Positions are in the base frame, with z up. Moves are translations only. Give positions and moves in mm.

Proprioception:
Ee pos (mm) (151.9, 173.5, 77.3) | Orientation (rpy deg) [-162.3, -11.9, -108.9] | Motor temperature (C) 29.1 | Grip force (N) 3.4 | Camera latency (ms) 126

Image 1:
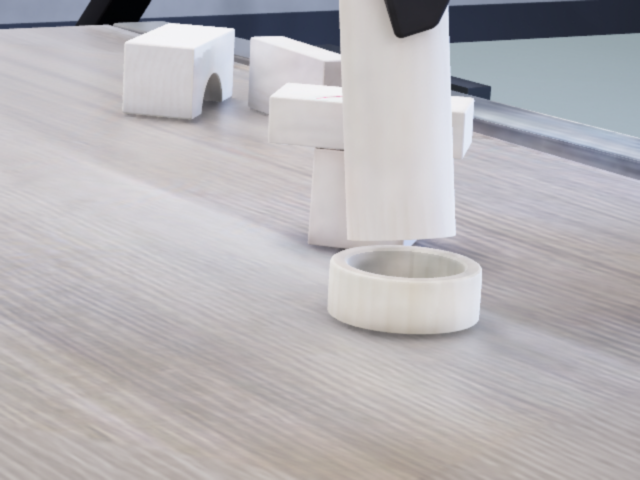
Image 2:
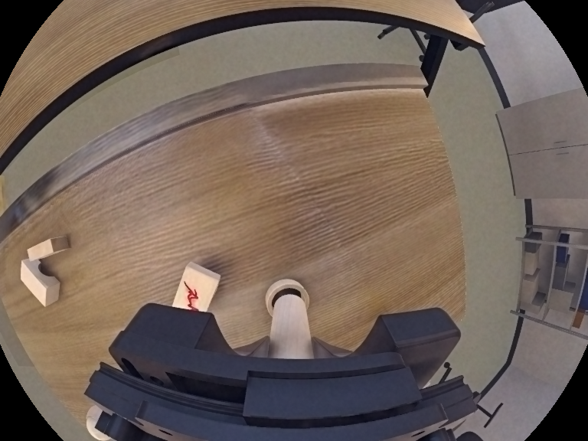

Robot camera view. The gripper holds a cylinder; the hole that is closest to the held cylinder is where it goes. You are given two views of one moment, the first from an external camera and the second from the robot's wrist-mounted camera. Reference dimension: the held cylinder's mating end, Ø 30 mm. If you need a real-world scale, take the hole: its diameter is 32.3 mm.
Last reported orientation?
[-162.3, -11.9, -108.9]

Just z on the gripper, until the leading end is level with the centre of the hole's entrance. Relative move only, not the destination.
(0.0, 0.0, -7.0)
